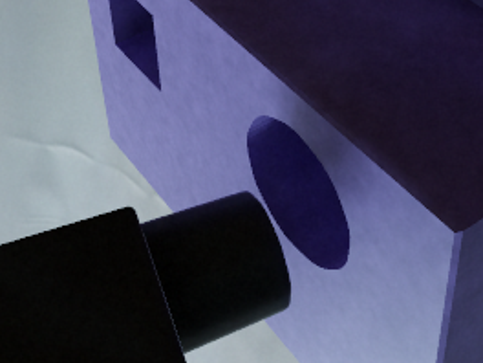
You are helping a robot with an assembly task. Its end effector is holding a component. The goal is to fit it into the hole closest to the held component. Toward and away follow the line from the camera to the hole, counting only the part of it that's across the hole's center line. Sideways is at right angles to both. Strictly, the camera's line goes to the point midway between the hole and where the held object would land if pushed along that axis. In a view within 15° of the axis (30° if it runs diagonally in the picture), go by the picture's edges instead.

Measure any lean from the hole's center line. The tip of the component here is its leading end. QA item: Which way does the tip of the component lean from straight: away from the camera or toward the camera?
The tip leans 7.8° toward the camera.
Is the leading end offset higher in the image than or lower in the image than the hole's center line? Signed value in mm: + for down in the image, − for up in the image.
4.2
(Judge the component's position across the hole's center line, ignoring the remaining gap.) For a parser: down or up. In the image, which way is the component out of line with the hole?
down
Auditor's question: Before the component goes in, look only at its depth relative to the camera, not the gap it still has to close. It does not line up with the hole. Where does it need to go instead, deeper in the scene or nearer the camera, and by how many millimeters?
Deeper in the scene, 3.4 mm
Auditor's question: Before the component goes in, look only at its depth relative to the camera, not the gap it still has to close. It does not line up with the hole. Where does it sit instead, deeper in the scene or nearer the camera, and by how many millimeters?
Nearer the camera, 3.4 mm
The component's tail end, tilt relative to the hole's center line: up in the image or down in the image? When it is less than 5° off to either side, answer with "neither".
up
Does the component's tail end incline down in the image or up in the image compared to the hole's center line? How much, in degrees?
up, 9.5°
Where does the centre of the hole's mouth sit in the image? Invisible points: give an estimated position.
(295, 192)
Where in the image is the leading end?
(268, 248)
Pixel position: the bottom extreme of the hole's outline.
(338, 269)
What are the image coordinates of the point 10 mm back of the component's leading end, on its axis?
(192, 276)
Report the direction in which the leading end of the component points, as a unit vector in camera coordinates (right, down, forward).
[0.92, -0.26, 0.28]
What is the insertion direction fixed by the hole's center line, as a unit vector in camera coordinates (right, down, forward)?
[0.82, -0.36, 0.44]
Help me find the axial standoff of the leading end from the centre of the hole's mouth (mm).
8.4 mm
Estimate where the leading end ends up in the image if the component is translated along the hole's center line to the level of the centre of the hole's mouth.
(321, 216)
